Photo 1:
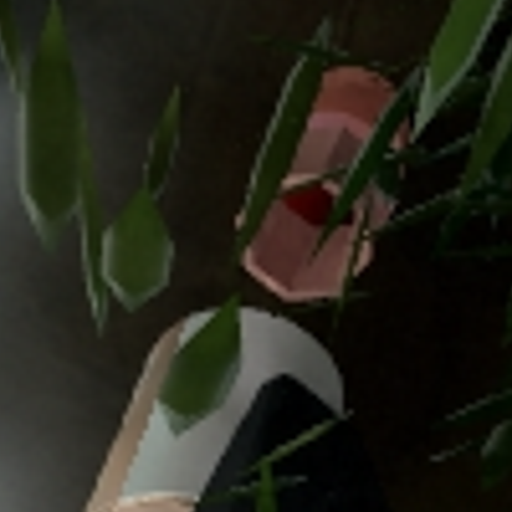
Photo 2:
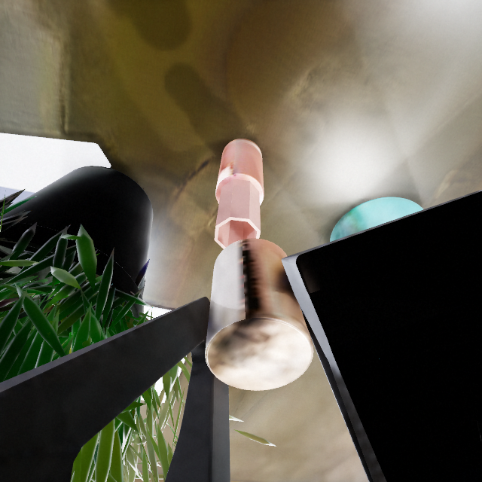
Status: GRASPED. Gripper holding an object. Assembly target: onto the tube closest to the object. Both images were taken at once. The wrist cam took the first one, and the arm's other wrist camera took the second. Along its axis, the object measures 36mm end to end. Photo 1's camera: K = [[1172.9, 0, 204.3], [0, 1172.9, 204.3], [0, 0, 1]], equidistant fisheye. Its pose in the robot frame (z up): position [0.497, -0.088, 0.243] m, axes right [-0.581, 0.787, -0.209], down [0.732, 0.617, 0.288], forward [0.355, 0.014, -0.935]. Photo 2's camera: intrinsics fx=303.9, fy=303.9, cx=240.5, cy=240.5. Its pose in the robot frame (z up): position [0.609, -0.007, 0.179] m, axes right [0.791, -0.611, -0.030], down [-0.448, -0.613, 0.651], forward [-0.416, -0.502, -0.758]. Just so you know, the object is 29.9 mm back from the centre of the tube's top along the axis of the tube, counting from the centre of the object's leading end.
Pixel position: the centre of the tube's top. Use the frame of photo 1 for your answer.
(303, 238)
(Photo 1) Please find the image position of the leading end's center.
(244, 388)
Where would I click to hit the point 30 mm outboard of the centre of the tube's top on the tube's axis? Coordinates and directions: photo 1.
(272, 313)
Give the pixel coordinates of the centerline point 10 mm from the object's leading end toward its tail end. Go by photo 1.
(230, 436)
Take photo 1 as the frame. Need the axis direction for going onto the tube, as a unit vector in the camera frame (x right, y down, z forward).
[0.21, -0.29, 0.93]
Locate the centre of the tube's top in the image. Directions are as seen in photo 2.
(237, 235)
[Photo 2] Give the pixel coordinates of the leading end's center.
(252, 270)
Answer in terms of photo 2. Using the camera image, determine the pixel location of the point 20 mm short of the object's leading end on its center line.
(255, 311)
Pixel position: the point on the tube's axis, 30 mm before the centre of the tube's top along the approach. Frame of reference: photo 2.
(233, 289)
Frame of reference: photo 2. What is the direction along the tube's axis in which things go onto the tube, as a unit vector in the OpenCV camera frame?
[0.03, -0.65, 0.76]
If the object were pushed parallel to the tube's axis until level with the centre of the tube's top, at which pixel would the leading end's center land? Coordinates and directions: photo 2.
(252, 218)
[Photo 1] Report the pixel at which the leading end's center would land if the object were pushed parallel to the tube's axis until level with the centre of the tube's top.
(279, 304)
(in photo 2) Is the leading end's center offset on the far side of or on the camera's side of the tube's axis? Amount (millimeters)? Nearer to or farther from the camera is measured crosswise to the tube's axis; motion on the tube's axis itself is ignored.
9.8 mm to the camera's side
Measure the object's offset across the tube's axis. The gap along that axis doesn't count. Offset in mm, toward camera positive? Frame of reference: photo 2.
9.8 mm
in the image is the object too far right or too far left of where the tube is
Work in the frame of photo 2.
too far right
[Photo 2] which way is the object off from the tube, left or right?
right
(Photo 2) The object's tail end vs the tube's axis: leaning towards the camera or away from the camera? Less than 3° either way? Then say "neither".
Towards
